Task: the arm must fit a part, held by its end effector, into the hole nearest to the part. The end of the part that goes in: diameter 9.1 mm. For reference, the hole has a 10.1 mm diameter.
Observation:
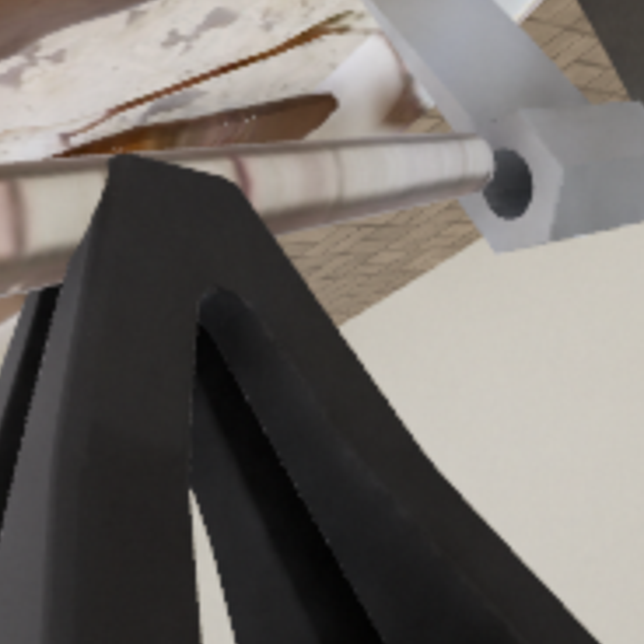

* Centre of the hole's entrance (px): (506, 184)
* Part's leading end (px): (469, 162)
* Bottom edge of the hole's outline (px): (511, 220)
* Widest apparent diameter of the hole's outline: 72 px
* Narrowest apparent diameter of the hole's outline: 51 px
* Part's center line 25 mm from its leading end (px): (359, 177)
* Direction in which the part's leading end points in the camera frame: [0.69, -0.13, 0.71]
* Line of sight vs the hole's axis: 44°
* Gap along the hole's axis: 4.5 mm
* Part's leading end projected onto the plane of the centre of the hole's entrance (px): (492, 159)
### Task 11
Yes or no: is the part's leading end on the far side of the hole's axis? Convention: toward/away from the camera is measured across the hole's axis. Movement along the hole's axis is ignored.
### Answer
Yes
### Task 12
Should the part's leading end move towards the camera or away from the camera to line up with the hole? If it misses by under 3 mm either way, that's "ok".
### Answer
ok
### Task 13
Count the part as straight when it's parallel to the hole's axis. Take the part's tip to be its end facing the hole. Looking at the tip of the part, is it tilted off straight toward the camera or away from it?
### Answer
Away
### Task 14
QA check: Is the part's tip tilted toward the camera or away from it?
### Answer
The tip is tilted 14° away from the camera.
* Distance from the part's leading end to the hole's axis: 4.1 mm
